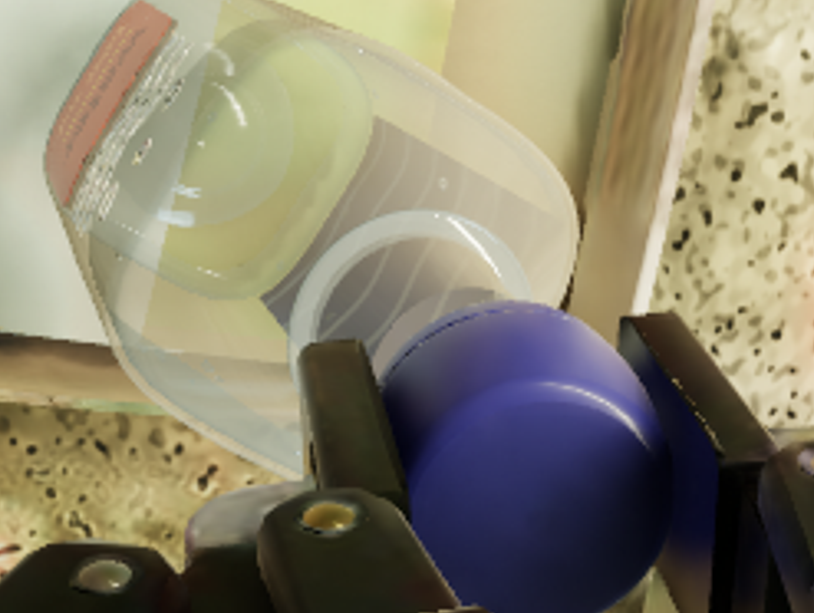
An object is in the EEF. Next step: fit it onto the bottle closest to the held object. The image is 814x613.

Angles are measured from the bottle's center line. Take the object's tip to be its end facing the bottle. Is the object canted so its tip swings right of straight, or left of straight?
Right

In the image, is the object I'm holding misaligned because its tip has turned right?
Yes

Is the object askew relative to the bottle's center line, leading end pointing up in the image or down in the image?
up

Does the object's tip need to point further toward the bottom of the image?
Yes

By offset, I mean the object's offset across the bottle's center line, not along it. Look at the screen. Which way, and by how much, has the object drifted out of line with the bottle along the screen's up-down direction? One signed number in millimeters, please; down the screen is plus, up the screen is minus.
-1 mm

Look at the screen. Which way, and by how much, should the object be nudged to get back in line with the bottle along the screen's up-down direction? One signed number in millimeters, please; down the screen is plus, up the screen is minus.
+1 mm
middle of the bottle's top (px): (461, 382)
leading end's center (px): (497, 422)
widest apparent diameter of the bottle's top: 195 px
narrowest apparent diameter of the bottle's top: 172 px
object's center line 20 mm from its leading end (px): (533, 511)
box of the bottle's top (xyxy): [369, 288, 550, 472]
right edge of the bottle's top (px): (552, 375)
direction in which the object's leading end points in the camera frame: [-0.01, -0.33, 0.95]
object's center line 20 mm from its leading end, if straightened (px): (568, 493)
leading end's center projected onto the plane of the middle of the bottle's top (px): (448, 375)
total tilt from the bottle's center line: 11.1°
